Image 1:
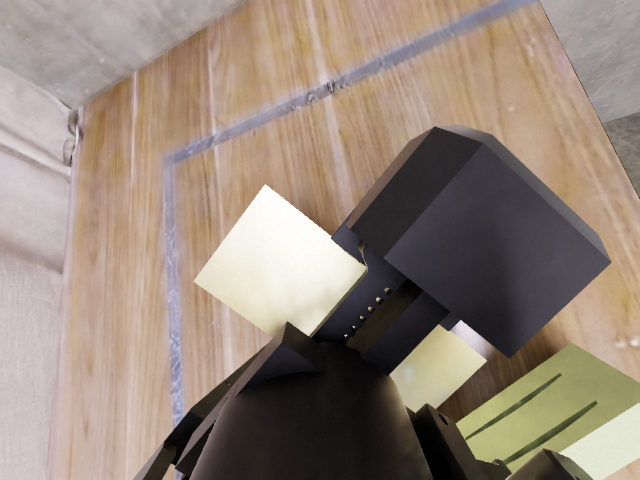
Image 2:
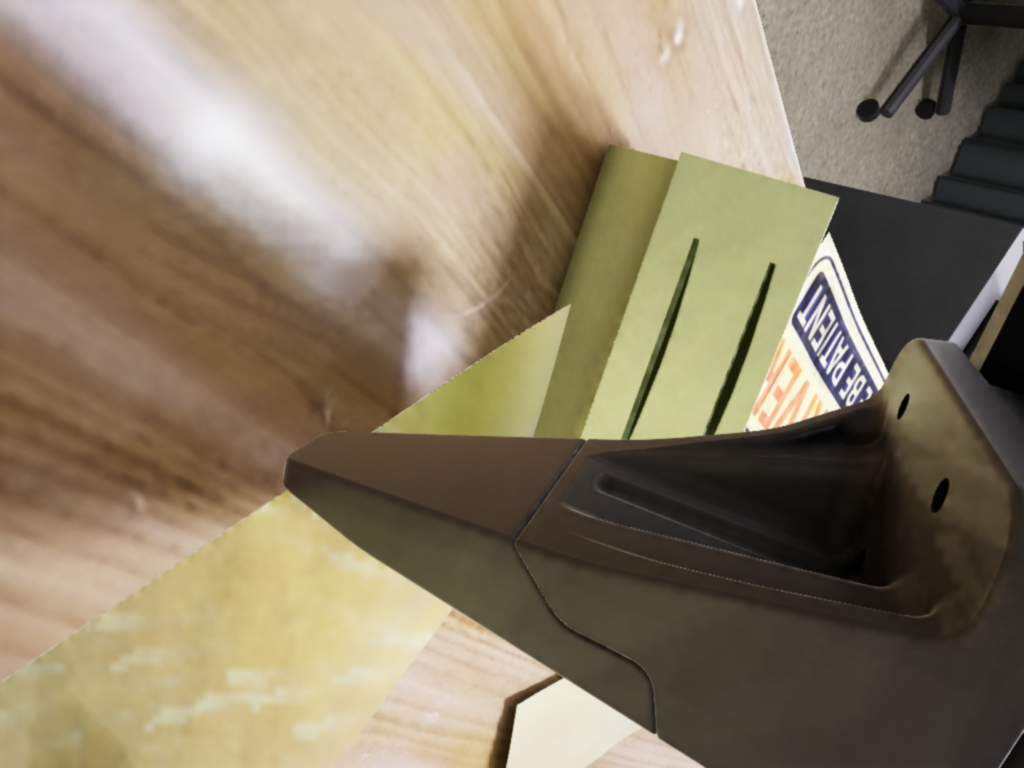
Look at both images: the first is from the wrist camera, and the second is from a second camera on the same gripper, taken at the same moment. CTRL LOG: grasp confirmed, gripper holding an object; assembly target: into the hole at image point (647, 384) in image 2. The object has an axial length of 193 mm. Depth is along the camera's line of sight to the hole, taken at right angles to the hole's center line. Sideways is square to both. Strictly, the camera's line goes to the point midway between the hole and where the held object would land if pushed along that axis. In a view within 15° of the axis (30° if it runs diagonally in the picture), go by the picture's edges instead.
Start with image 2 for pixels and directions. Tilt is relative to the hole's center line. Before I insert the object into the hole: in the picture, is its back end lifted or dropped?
Dropped

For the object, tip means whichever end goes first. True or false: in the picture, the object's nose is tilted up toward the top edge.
True

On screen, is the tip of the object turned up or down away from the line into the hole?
up

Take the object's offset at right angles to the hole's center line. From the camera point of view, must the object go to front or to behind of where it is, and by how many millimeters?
To front, 35 mm

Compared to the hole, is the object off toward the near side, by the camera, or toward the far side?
Toward the far side, 35 mm.

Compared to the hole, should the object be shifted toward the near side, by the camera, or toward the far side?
Toward the near side, 35 mm.
